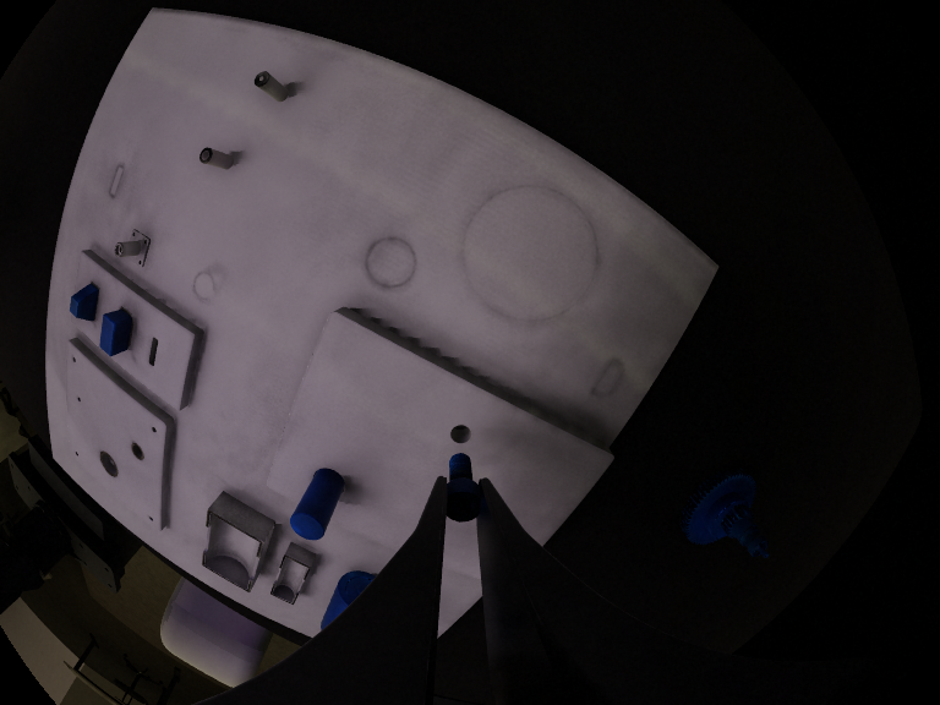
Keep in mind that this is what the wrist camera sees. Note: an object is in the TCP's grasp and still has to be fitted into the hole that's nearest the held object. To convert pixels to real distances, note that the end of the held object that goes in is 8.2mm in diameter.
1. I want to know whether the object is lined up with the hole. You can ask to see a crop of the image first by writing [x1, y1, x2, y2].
[390, 400, 520, 530]
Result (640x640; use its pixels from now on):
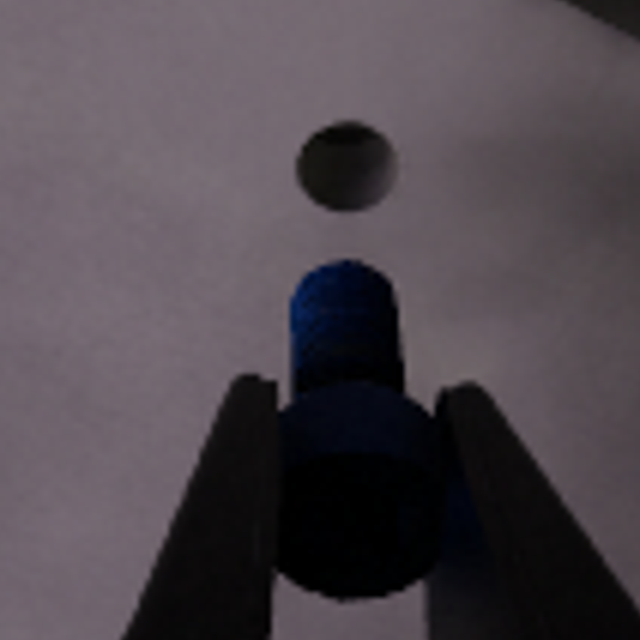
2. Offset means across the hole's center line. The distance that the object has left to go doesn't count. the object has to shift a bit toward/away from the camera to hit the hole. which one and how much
away, 3.4 mm
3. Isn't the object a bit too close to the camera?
Yes
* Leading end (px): [343, 301]
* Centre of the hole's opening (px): [348, 169]
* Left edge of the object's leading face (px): [289, 302]
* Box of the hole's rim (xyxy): [298, 125, 397, 212]
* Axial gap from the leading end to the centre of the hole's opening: 28.2 mm
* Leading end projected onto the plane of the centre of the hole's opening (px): [340, 136]
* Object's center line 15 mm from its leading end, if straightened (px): [345, 413]
